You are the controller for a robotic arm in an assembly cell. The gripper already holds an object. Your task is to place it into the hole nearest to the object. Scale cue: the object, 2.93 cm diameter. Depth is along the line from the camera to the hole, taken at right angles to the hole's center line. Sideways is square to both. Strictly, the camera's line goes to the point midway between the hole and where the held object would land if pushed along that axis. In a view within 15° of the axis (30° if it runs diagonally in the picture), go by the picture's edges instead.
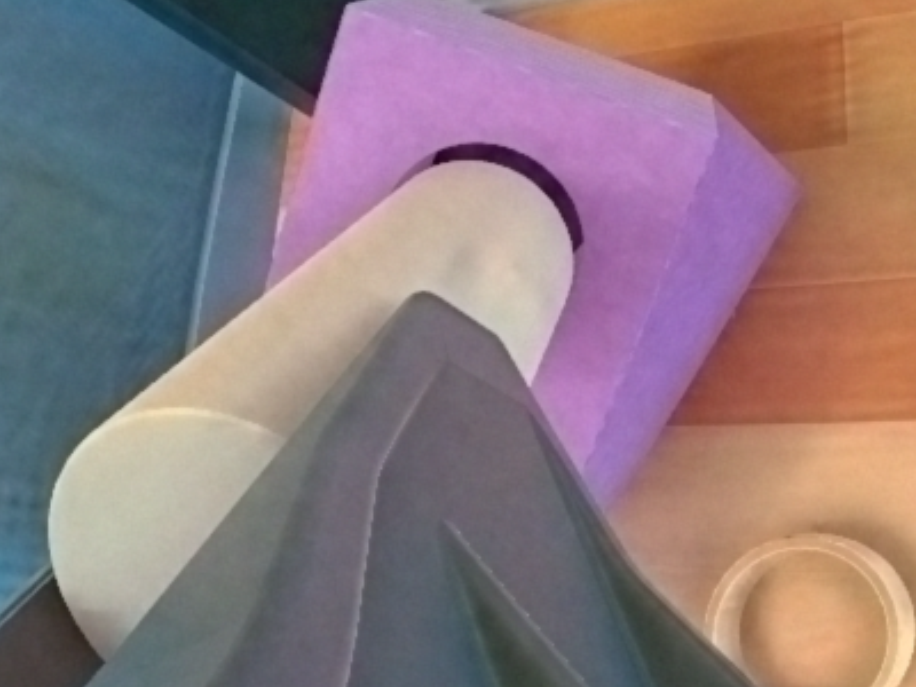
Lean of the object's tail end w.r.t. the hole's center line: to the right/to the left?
Left

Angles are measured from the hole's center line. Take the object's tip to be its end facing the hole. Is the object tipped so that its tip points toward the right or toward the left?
Its tip points toward the right.

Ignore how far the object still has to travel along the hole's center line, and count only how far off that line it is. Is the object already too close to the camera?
No

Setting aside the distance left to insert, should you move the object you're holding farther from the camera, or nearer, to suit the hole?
Nearer

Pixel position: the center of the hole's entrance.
(480, 244)

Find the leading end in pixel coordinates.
(473, 258)

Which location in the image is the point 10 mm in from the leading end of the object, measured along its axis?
(458, 278)

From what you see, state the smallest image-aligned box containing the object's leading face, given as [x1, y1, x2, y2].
[376, 159, 574, 353]

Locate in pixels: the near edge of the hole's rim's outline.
(533, 158)

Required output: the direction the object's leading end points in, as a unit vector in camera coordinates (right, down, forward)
[0.16, -0.18, 0.97]

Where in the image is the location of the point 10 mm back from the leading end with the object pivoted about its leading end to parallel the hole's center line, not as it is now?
(460, 280)

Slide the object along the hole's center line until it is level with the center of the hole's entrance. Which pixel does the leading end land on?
(476, 254)

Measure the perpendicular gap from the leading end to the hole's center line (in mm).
1.7
